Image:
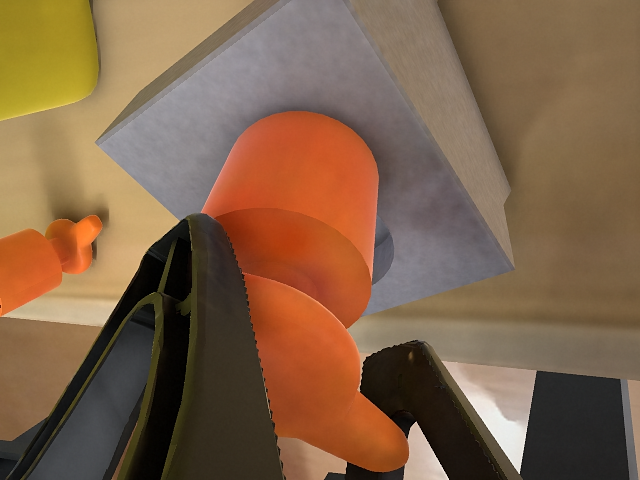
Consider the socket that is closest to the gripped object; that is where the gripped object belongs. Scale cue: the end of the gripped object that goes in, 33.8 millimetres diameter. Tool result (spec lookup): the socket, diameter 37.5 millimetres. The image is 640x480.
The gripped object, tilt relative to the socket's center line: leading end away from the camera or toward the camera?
away

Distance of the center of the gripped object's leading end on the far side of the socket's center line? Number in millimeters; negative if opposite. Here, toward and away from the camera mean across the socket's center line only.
-21.5

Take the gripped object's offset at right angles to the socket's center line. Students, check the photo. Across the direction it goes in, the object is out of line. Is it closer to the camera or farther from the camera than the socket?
Closer

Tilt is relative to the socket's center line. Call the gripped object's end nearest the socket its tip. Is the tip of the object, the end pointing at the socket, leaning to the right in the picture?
No

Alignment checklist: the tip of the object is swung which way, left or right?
left
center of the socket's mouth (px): (319, 248)
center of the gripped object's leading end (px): (302, 181)
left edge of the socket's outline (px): (247, 230)
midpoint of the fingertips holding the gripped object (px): (311, 301)
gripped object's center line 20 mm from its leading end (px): (290, 241)
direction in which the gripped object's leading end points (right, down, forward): [0.08, -0.64, 0.76]
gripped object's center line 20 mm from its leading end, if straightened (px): (283, 245)
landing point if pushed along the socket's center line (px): (304, 175)
